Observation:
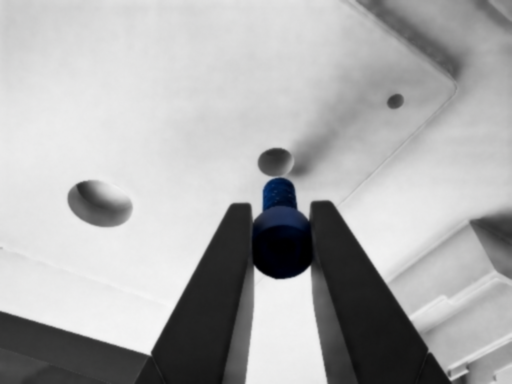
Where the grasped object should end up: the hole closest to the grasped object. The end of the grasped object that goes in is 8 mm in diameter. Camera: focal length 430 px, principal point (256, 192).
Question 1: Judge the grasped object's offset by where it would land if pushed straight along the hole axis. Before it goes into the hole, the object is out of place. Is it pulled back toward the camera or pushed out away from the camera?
Pushed out
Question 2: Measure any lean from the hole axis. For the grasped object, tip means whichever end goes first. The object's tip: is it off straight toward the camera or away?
Away, by 15°.
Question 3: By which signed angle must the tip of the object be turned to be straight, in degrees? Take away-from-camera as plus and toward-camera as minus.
-15°
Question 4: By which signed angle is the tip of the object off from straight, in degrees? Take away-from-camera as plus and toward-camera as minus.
+15°
